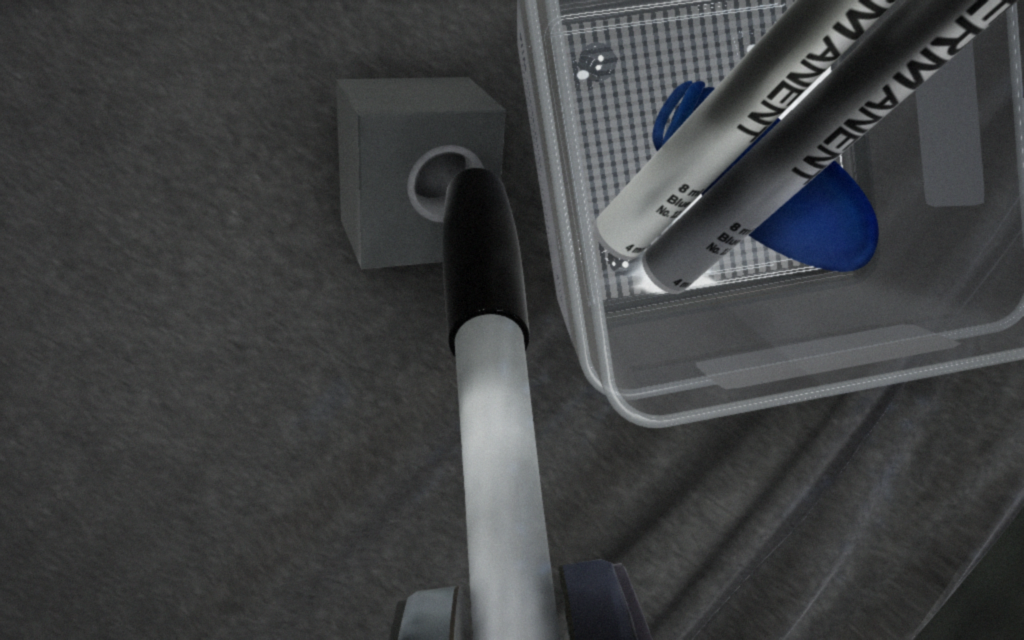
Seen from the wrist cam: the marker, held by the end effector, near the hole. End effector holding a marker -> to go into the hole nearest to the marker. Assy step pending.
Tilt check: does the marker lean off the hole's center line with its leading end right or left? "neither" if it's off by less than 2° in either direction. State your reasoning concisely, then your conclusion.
Leading end at [475, 191]
50 mm back along its center line: [488, 334]
If it were straight, that would be at [560, 296]
The difference has a component of 68.4 px left
At about 5.47 px/mm, that's 68.4 / 5.47 = 12.5 mm
Its rear end leans asin(12.5 / 50) = 14° that way, so its leading end points right
Answer: right
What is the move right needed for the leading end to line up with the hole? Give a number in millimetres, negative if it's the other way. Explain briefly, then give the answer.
Leading end at [475, 191], hole at [447, 184]
Gap along the axis ≈ 12.7 mm
Pushed straight in, it lands at [459, 171]
Its miss has a component of 12.8 px right
Scale that way ≈ 4.14 px/mm
Offset = 12.8 / 4.14 = 3.1 mm
Answer: -3.1
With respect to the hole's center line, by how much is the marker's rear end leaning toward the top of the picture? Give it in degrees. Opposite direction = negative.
-7
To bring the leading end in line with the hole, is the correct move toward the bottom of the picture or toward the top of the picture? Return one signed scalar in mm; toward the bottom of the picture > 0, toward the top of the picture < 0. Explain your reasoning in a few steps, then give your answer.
Leading end at [475, 191], hole at [447, 184]
Gap along the axis ≈ 12.7 mm
Pushed straight in, it lands at [459, 171]
Its miss has a component of 11.2 px toward the top of the picture
Scale that way ≈ 4.03 px/mm
Offset = 11.2 / 4.03 = 2.8 mm
Answer: 2.8
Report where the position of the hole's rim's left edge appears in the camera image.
[414, 188]
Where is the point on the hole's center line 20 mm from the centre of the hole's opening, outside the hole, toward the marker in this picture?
[472, 217]
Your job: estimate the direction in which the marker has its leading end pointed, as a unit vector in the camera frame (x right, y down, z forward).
[-0.08, -0.62, 0.78]
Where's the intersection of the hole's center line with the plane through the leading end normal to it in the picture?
[462, 205]
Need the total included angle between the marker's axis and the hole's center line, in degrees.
16
